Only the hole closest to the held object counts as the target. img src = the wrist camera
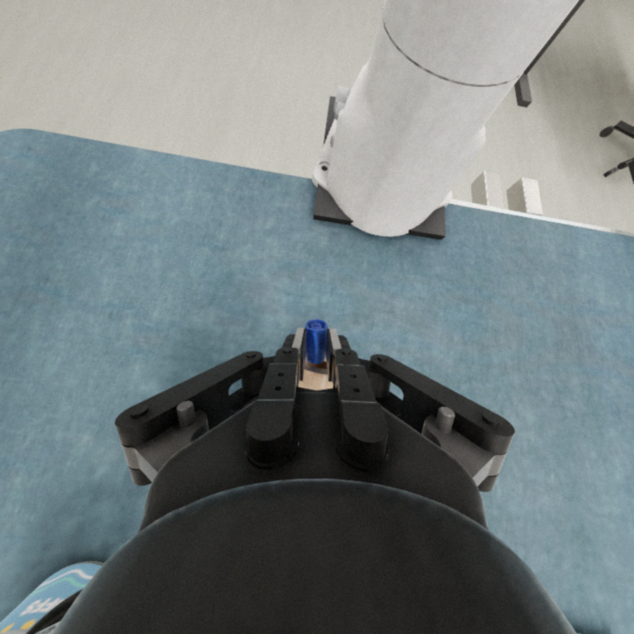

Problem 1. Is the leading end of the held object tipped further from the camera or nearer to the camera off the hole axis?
Further
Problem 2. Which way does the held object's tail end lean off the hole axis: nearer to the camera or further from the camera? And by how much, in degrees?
Nearer, 26.2°
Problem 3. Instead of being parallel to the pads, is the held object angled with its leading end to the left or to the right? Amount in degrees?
Right, 0.3°
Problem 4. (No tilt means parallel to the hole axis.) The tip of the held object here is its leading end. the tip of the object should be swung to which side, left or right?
left
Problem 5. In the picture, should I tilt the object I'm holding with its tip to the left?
Yes
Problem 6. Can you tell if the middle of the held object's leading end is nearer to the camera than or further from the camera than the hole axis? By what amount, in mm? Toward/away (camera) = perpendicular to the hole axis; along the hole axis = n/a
Unclear from this view: probably between 5.0 mm nearer and 7.0 mm further. I'd look again from closer, or from another side.
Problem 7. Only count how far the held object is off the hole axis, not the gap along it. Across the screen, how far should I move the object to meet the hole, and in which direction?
5.3 mm to the right
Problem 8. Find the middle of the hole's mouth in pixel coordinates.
[321, 364]
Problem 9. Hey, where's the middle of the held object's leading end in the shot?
[315, 357]
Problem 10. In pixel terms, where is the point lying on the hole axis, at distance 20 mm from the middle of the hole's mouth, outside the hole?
[325, 339]
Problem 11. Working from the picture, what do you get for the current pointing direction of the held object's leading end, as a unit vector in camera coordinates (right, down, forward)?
[-0.02, 0.87, 0.50]
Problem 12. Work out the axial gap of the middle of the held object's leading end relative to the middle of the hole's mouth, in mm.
4.7 mm
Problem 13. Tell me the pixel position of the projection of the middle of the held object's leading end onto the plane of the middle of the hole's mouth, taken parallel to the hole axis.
[314, 363]
